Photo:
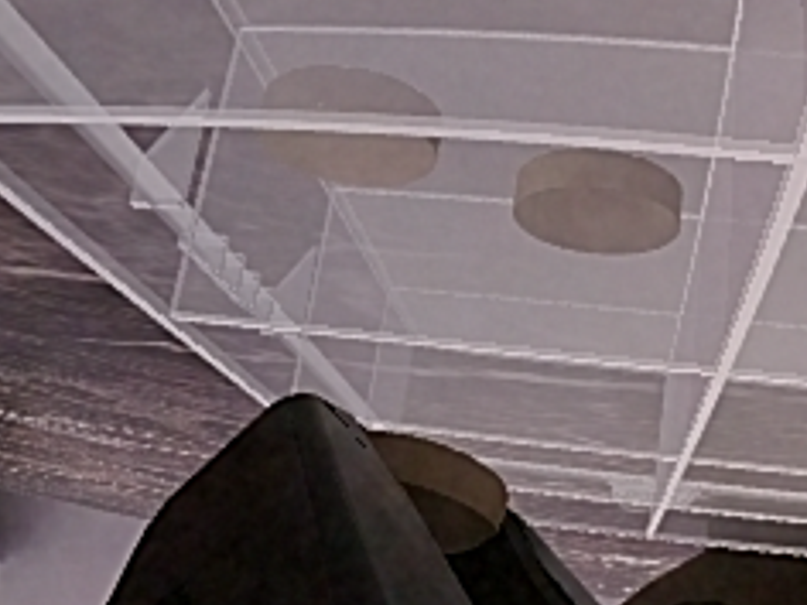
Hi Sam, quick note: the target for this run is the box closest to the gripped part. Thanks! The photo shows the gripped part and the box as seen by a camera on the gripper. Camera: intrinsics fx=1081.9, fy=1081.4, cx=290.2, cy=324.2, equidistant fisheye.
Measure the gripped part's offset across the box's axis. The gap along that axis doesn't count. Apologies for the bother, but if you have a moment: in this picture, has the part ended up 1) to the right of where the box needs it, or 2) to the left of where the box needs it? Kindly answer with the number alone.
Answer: 2

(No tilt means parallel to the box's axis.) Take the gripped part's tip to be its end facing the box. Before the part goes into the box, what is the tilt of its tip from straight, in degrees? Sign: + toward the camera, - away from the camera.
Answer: -13°

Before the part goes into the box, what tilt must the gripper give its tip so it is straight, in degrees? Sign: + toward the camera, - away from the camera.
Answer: +13°

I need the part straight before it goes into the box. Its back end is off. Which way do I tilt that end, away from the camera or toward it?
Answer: Away from the camera.

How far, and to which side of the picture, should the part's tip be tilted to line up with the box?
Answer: 5° to the left

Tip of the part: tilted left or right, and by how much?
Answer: Right by 5°

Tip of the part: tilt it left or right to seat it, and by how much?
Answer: Left by 5°

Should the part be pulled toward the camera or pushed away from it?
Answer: pushed

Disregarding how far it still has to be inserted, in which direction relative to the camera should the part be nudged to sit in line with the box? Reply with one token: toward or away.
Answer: away

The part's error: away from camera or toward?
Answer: Toward the camera.
